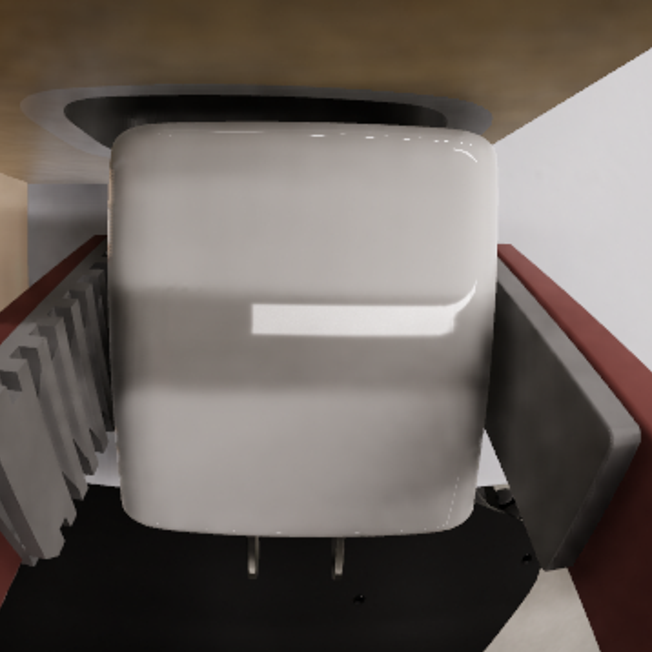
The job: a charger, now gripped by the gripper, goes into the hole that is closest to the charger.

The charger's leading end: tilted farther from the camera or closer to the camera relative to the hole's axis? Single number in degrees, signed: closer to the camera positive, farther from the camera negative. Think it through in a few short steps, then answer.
Leading end at (304, 140)
50 mm back along its center line: (297, 496)
If it were straight, that would be at (291, 507)
The difference has a component of 10.4 px farther from the camera
At about 2.97 px/mm, that's 10.4 / 2.97 = 3.5 mm
Its back end leans asin(3.5 / 50) = 4° that way, so its leading end points closer to the camera
Final answer: +4
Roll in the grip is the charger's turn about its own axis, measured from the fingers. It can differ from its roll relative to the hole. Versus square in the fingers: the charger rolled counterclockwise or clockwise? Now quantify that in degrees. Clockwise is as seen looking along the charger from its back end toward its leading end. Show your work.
Across its leading end, its midline runs from (133, 142) to (473, 148)
Square in the fingers, that would run from (133, 142) to (473, 147)
So it's rolled about 1° clockwise
Final answer: Clockwise, 1°
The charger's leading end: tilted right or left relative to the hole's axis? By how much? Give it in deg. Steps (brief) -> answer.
Leading end at (304, 140)
50 mm back along its center line: (297, 496)
If it were straight, that would be at (291, 507)
The difference has a component of 6.6 px right
At about 7.07 px/mm, that's 6.6 / 7.07 = 0.9 mm
Its back end leans asin(0.9 / 50) = 1° that way, so its leading end points left
Final answer: Left, 1°
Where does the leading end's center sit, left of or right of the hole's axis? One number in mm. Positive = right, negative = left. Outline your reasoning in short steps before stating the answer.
Leading end at (304, 140), hole at (255, 133)
Gap along the axis ≈ 2.4 mm
Pushed straight in, it lands at (304, 123)
Its miss has a component of 48.8 px right
Scale that way ≈ 7.23 px/mm
Offset = 48.8 / 7.23 = 6.7 mm
Final answer: +6.7
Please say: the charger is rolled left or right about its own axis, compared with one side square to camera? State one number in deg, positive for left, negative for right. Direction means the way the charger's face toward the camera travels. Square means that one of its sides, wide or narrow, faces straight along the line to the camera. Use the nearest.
-1
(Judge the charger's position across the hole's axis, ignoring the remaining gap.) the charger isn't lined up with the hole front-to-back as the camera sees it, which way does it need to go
back, away from the camera
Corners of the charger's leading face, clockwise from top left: (96, 120), (512, 128), (445, 162), (158, 157)
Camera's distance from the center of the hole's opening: 7.4 cm
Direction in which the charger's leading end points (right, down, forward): [0.02, -1.00, -0.04]
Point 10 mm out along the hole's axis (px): (252, 201)
